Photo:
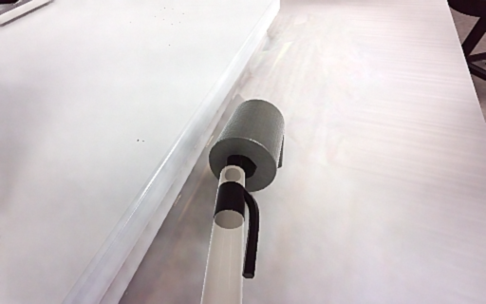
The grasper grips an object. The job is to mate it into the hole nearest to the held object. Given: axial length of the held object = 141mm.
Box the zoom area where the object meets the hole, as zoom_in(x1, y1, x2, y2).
zoom_in(160, 100, 290, 230)
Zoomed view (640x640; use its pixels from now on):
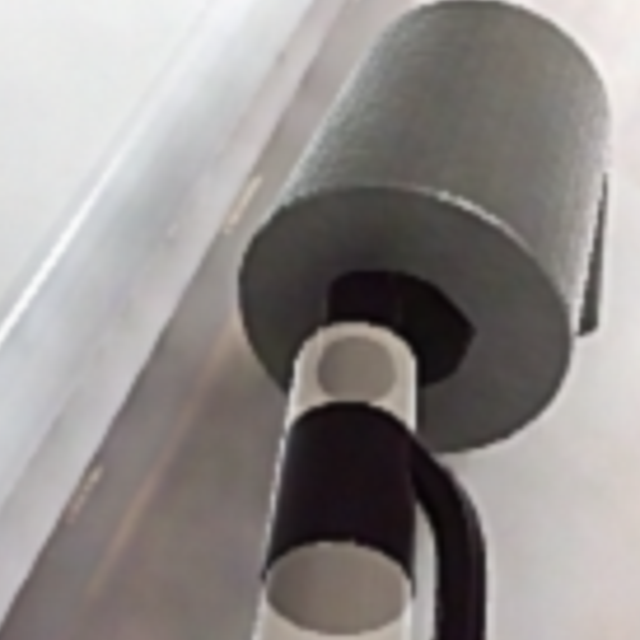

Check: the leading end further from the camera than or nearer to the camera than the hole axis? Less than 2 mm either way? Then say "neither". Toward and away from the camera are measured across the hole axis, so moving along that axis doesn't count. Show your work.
Leading end at (362, 297), hole at (399, 331)
Gap along the axis ≈ 1.3 mm
Pushed straight in, it lands at (366, 289)
Its miss has a component of 25.9 px nearer to the camera
Scale that way ≈ 7.72 px/mm
Offset = 25.9 / 7.72 = 3.4 mm
Answer: nearer

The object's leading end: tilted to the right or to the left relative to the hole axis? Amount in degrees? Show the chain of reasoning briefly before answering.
Leading end at (362, 297)
30 mm back along its center line: (339, 547)
If it were straight, that would be at (259, 538)
The difference has a component of 78.3 px to the right
At about 13.35 px/mm, that's 78.3 / 13.35 = 5.9 mm
Its back end leans asin(5.9 / 30) = 11° that way, so its leading end points to the left
Answer: left, 11°

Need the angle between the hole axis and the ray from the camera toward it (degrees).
42°

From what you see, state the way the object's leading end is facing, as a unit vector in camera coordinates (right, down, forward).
[0.03, -0.59, 0.80]
